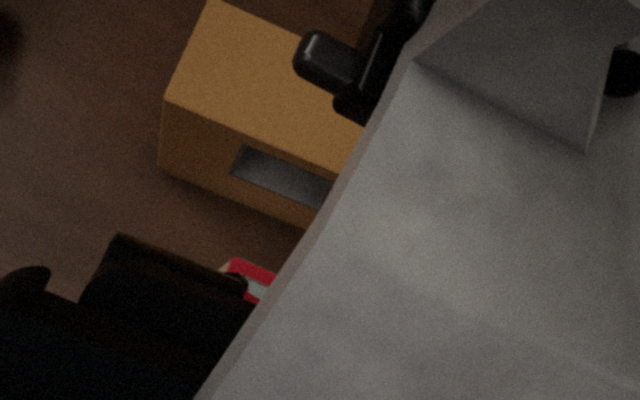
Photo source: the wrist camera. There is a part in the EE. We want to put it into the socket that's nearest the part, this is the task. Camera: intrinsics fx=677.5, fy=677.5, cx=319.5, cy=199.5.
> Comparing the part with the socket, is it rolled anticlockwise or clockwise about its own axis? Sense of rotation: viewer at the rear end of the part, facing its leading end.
clockwise
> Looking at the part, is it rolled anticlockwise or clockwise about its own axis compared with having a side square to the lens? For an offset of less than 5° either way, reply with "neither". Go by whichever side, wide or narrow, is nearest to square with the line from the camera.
clockwise
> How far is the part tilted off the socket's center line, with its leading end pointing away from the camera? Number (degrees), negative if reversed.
8
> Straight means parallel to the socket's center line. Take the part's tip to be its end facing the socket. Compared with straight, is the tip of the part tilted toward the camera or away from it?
The tip is tilted 8° away from the camera.
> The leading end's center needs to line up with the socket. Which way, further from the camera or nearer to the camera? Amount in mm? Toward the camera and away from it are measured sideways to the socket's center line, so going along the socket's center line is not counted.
further, 19.2 mm
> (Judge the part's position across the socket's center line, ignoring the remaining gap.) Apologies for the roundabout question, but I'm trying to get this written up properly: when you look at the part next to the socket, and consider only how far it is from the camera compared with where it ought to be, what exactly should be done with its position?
Move it farther from the camera
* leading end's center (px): (267, 288)
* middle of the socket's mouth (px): (285, 180)
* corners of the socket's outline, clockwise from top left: (246, 146), (345, 188), (318, 210), (232, 174)
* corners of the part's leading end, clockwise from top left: (205, 277), (233, 253), (337, 300), (296, 317)
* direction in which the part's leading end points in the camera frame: [0.31, -0.86, 0.42]
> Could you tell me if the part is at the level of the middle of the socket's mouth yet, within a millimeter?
no
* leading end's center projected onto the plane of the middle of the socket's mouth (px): (311, 169)
